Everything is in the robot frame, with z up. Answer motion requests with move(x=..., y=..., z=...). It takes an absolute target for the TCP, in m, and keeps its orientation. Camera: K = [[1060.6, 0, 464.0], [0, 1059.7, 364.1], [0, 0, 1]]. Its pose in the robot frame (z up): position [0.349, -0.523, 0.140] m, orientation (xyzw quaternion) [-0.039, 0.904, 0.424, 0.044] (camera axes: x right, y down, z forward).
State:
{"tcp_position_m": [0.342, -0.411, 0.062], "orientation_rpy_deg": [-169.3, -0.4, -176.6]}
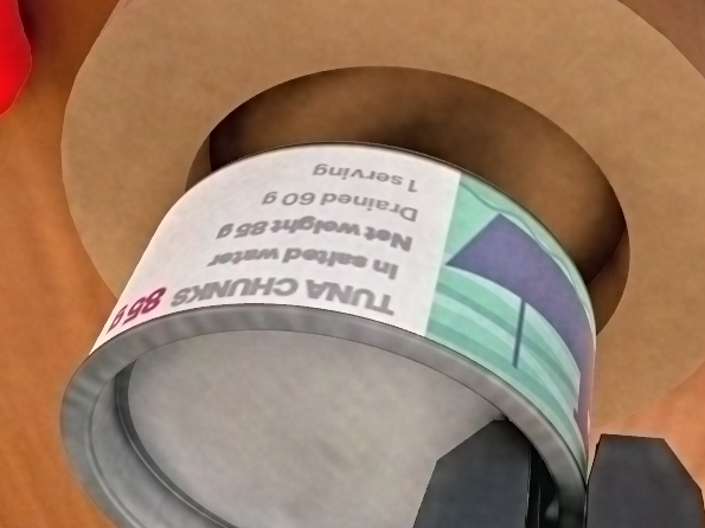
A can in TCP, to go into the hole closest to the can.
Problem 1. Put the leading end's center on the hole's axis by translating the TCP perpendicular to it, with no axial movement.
move(x=0.339, y=-0.411, z=0.062)
